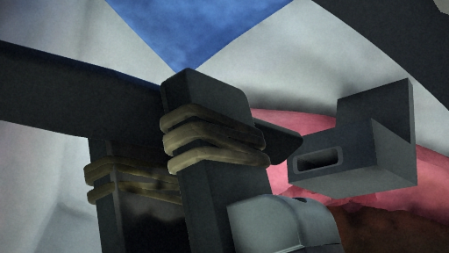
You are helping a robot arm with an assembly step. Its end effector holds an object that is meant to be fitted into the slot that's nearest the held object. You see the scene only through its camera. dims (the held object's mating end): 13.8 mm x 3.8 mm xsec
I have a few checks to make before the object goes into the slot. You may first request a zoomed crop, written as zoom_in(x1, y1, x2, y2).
zoom_in(240, 110, 360, 230)
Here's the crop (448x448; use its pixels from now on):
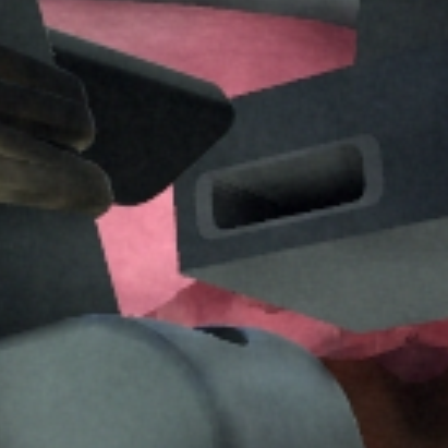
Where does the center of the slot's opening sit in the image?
(285,188)
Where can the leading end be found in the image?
(188,148)
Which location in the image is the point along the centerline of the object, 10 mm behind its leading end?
(124,132)
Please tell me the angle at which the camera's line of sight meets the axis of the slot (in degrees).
32 degrees
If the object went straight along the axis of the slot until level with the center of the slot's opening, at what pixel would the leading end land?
(280,187)
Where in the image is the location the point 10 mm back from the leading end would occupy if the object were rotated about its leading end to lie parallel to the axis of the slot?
(120,119)
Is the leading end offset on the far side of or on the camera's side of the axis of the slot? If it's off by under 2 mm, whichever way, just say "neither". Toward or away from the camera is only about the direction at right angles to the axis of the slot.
neither
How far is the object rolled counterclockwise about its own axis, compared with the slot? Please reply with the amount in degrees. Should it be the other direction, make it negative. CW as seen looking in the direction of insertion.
29
